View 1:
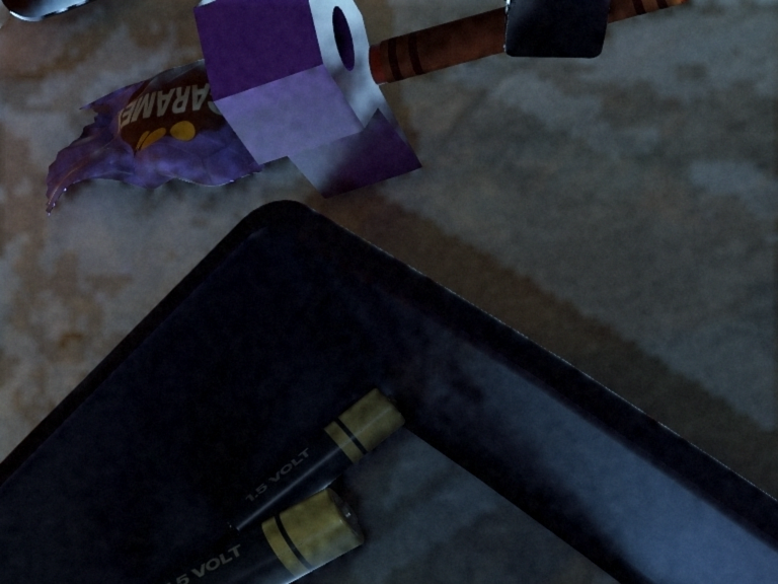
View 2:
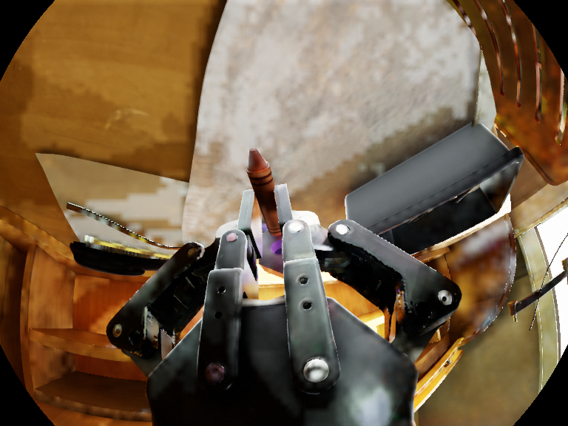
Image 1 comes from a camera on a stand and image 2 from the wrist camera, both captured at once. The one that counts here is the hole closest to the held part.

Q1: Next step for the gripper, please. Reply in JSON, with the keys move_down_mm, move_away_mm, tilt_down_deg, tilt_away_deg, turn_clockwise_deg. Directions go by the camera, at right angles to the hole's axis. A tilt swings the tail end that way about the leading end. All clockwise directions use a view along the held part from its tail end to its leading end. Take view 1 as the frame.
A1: {"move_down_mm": -8.0, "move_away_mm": -9.4, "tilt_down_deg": -3, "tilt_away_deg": -3, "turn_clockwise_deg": 0}
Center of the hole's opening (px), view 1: [343, 38]
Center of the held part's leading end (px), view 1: [372, 65]
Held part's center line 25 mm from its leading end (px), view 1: [475, 37]
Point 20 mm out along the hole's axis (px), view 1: [425, 10]
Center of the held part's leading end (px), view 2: [277, 231]
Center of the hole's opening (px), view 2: [281, 246]
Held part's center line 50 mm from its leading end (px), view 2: [265, 193]
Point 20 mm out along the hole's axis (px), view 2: [278, 237]
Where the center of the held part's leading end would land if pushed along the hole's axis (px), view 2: [277, 232]
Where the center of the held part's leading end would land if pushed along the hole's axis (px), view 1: [365, 68]

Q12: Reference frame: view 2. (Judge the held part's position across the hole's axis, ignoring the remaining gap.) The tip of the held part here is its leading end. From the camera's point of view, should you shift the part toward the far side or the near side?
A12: The near side
